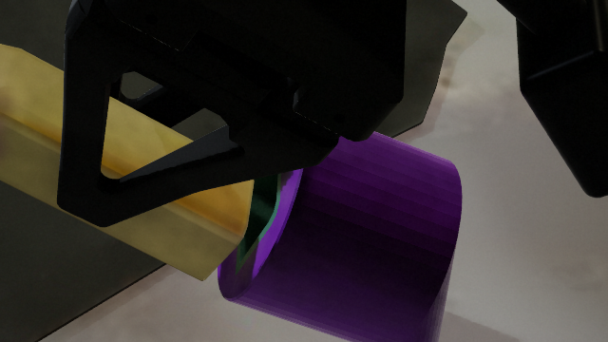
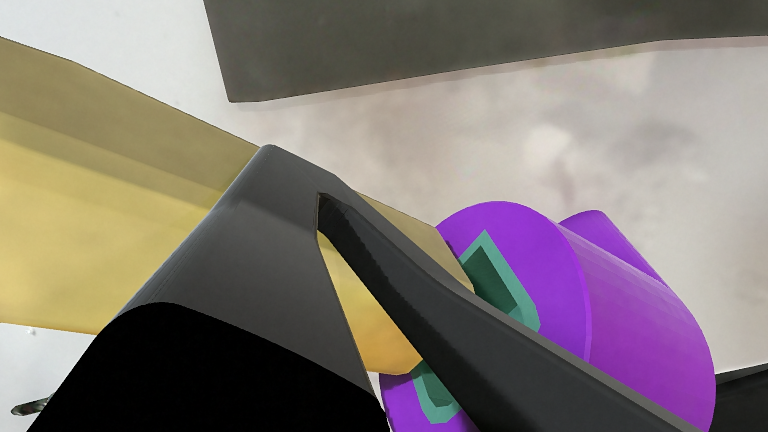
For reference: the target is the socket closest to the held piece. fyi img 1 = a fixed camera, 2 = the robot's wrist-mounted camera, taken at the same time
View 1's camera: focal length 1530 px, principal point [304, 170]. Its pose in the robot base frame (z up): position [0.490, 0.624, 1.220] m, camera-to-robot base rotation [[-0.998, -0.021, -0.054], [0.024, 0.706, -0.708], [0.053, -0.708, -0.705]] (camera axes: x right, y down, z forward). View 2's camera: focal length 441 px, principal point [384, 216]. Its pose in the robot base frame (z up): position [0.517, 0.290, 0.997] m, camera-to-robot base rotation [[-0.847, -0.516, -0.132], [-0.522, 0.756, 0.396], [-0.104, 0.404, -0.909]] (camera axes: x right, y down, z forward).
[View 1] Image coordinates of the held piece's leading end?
[231, 224]
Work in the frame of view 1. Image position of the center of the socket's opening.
[259, 200]
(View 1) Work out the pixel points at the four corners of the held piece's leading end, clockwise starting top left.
[257, 167], [247, 237], [204, 282], [216, 213]
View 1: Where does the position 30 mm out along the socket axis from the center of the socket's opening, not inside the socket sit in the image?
[157, 163]
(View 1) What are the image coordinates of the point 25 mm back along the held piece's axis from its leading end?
[152, 183]
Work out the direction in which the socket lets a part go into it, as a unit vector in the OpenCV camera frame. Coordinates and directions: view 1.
[0.90, 0.33, 0.29]
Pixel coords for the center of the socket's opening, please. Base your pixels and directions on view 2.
[458, 328]
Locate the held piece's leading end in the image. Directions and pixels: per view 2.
[419, 304]
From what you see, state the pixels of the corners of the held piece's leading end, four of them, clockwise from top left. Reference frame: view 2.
[438, 229], [486, 302], [399, 384], [368, 305]
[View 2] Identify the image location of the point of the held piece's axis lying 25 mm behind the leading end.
[329, 278]
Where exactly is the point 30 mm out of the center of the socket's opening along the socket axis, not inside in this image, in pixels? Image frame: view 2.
[336, 289]
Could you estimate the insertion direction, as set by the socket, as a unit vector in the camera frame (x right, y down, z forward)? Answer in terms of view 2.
[0.79, 0.35, 0.50]
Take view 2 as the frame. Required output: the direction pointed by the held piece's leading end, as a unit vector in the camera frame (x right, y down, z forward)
[0.72, 0.32, 0.61]
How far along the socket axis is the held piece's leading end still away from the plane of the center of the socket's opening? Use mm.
4.3 mm
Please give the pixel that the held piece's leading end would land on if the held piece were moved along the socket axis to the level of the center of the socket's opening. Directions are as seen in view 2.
[434, 309]
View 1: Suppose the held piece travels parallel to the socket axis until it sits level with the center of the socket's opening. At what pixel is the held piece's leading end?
[245, 229]
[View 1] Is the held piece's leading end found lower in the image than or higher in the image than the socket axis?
lower
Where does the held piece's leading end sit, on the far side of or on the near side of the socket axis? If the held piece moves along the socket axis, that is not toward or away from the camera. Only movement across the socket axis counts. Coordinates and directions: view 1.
far side
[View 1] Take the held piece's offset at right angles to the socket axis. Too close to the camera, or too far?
Too far.
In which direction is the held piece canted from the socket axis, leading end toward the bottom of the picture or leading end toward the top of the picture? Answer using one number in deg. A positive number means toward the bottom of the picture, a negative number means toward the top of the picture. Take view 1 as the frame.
8
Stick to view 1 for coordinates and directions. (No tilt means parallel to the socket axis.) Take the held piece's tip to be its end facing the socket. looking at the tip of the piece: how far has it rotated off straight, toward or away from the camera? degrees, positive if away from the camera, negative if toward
+3°
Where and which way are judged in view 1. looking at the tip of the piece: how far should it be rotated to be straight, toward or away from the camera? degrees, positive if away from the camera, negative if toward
-3°
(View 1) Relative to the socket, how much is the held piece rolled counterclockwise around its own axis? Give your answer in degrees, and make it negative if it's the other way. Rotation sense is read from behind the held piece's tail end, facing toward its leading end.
1
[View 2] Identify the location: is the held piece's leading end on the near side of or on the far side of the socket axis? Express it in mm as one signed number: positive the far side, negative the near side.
9.2
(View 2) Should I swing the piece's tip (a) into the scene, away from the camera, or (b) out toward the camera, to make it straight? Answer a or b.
b
